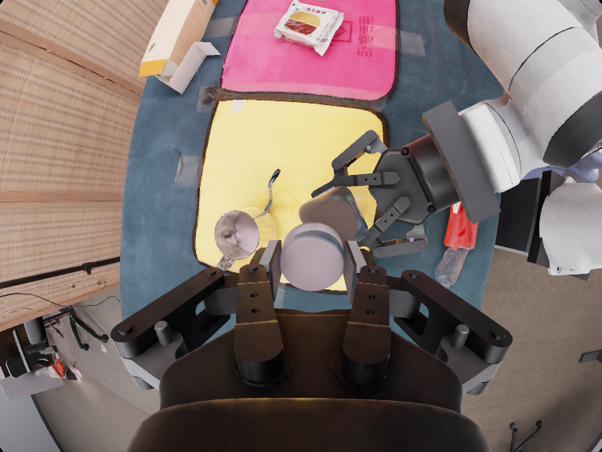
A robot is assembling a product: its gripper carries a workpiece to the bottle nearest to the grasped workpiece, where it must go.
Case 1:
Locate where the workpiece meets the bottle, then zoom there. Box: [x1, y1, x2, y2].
[240, 160, 420, 340]
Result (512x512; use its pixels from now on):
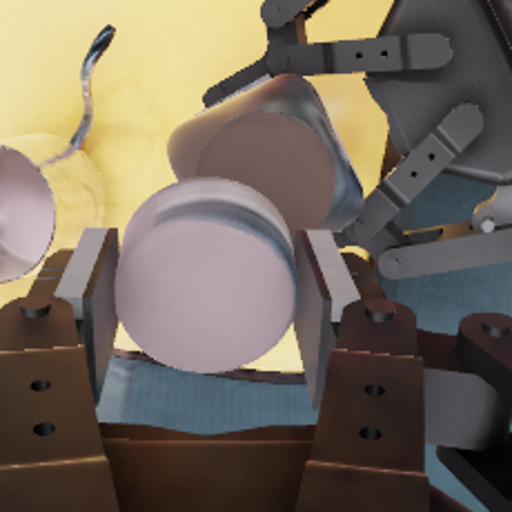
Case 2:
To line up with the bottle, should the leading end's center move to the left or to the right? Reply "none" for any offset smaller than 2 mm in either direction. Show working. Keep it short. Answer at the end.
Leading end at [206, 255], bottle at [265, 185]
Gap along the axis ≈ 7.8 mm
Pushed straight on, it lands at [209, 250]
Its miss has a component of 54.7 px to the left
Scale that way ≈ 4.18 px/mm
Offset = 54.7 / 4.18 = 13.1 mm
Answer: Right
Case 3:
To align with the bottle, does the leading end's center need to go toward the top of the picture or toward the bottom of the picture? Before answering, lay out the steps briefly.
Leading end at [206, 255], bottle at [265, 185]
Gap along the axis ≈ 7.8 mm
Pushed straight on, it lands at [209, 250]
Its miss has a component of 65.8 px toward the bottom of the picture
Scale that way ≈ 4.19 px/mm
Offset = 65.8 / 4.19 = 15.7 mm
Answer: Up
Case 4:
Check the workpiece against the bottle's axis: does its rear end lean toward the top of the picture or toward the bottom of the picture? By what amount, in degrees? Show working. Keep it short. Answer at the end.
Leading end at [206, 255]
20 mm back along its center line: [206, 302]
If it were straight, that would be at [197, 269]
The difference has a component of 33.4 px toward the bottom of the picture
At about 4.81 px/mm, that's 33.4 / 4.81 = 6.9 mm
Its rear end leans asin(6.9 / 20) = 20° that way, so its leading end points toward the top of the picture
Answer: 20 deg down
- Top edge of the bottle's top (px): [265, 117]
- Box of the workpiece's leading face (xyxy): [121, 175, 292, 326]
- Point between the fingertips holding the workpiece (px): [206, 281]
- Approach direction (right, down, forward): [0.14, -0.06, 0.99]
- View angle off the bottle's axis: 3 deg
